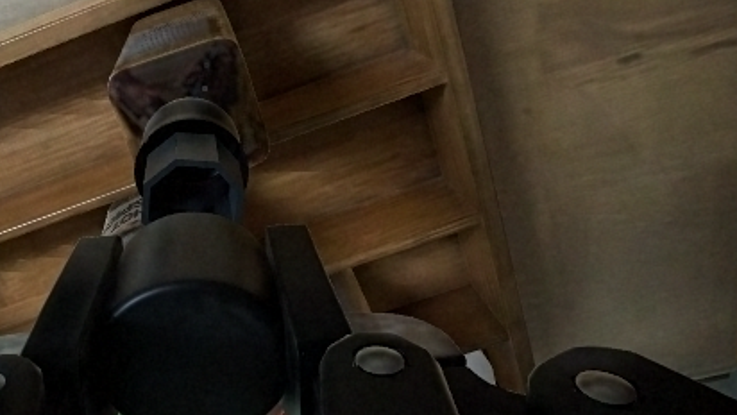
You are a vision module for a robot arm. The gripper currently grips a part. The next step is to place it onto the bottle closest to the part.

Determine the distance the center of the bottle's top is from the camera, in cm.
12.4 cm
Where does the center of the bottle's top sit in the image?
[192, 207]
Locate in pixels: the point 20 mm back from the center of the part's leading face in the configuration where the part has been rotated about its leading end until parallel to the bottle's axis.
[196, 365]
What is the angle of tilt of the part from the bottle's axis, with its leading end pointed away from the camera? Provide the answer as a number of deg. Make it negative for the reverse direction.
-0.1
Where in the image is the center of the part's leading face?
[194, 281]
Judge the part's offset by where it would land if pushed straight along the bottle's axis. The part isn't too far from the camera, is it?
Yes, it is.
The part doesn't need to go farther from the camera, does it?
No, it doesn't.
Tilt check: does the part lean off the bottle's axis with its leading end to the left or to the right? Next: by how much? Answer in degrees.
Right, 1.2°
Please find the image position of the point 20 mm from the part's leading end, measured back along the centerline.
[193, 365]
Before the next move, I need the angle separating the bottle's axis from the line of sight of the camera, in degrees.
26.5°
